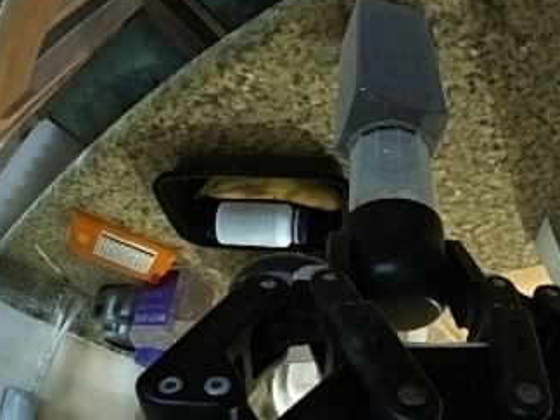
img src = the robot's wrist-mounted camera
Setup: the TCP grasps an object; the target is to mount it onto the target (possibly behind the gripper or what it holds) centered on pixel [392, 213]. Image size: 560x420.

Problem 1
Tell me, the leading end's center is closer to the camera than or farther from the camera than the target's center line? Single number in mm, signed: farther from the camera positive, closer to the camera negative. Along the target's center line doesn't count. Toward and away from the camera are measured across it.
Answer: 0

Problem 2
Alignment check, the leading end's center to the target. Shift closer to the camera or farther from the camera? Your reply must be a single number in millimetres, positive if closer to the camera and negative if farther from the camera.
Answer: 0

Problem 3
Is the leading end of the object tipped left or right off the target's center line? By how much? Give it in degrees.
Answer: left, 1°

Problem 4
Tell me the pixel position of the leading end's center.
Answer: (392, 231)

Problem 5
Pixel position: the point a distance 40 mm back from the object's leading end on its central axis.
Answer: (394, 313)

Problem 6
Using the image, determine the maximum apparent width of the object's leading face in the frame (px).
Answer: 102 px

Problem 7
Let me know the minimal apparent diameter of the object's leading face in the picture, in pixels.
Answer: 61 px

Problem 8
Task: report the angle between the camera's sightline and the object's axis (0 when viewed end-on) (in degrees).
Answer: 54°

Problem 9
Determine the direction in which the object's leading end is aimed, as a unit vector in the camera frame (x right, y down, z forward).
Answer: [0.08, -0.84, 0.54]

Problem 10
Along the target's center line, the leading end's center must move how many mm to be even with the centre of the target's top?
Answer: 10 mm

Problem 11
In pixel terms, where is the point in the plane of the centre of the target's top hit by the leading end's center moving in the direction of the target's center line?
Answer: (391, 213)

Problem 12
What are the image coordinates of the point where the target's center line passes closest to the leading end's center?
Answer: (392, 232)

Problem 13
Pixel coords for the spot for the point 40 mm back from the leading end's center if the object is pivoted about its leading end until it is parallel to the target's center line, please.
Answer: (392, 315)
